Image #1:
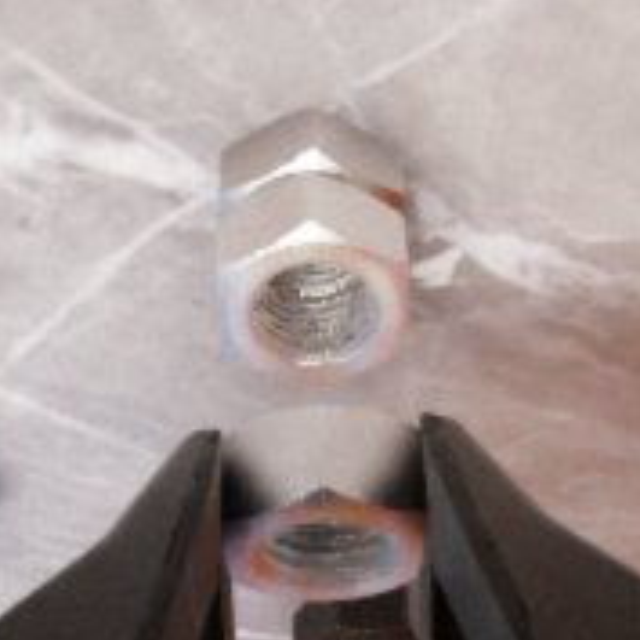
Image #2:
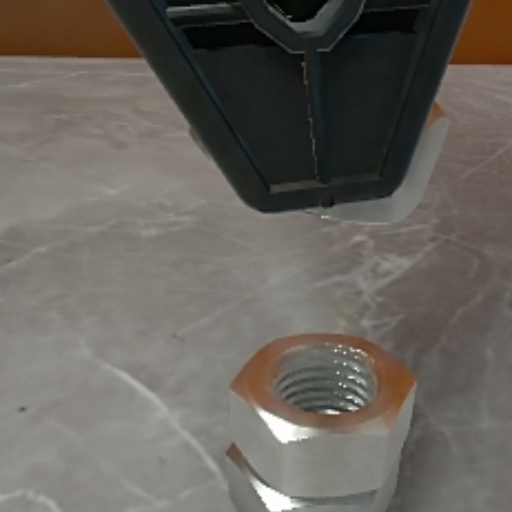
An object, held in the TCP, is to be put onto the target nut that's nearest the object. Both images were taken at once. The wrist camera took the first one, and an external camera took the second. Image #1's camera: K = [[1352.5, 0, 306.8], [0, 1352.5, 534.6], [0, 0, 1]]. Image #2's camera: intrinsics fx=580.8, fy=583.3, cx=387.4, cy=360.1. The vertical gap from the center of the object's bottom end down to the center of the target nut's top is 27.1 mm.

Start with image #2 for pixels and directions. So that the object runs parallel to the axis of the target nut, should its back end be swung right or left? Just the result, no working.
left
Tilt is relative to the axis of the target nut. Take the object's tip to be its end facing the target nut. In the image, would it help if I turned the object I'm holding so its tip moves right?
Yes
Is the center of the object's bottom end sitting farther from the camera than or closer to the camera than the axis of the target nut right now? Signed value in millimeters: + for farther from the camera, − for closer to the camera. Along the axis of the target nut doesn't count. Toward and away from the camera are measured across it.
0
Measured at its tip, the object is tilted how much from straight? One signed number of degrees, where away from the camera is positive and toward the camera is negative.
-1.9°
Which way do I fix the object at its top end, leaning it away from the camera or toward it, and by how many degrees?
Toward the camera, 1.9°
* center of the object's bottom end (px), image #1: [322, 460]
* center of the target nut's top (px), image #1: [313, 315]
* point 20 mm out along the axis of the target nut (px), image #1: [316, 430]
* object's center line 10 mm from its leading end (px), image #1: [326, 542]
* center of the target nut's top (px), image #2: [325, 375]
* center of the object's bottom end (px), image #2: [310, 179]
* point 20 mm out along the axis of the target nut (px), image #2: [330, 241]
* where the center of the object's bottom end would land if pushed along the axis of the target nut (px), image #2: [306, 373]
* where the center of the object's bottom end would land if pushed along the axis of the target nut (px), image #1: [317, 299]
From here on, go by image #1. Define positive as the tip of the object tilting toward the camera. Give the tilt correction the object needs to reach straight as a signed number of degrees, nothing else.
-14.2
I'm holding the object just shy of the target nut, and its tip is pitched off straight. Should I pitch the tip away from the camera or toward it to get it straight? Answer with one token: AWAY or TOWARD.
AWAY
